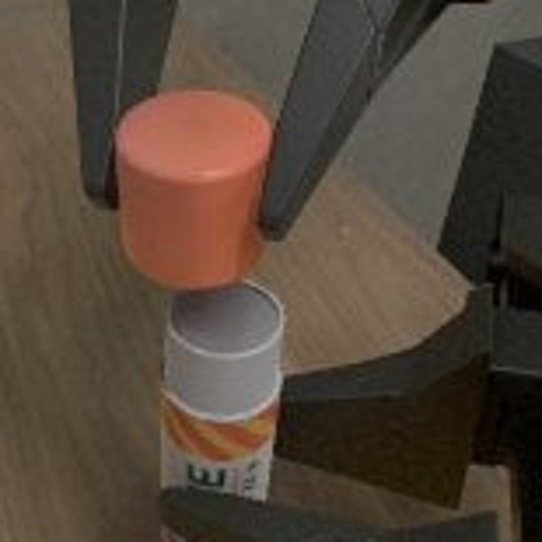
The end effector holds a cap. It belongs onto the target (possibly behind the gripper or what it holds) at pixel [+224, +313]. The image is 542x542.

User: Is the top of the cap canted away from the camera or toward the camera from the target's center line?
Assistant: toward
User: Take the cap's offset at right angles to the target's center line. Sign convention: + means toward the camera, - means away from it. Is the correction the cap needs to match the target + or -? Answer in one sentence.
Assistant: The correction is +.
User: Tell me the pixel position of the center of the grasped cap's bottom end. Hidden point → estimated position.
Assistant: (195, 238)
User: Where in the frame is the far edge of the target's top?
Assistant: (224, 275)
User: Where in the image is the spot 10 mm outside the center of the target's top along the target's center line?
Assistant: (226, 275)
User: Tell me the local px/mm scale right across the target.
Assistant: 4.9
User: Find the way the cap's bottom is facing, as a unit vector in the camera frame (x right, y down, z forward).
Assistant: [0.02, 0.72, 0.69]
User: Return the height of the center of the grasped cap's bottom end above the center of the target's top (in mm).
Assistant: 18 mm
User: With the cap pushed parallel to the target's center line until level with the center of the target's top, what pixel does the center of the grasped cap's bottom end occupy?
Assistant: (193, 306)
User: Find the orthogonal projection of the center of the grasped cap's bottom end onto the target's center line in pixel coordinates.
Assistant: (228, 245)
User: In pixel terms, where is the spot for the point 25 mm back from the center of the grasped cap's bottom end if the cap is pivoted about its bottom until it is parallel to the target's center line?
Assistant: (197, 120)
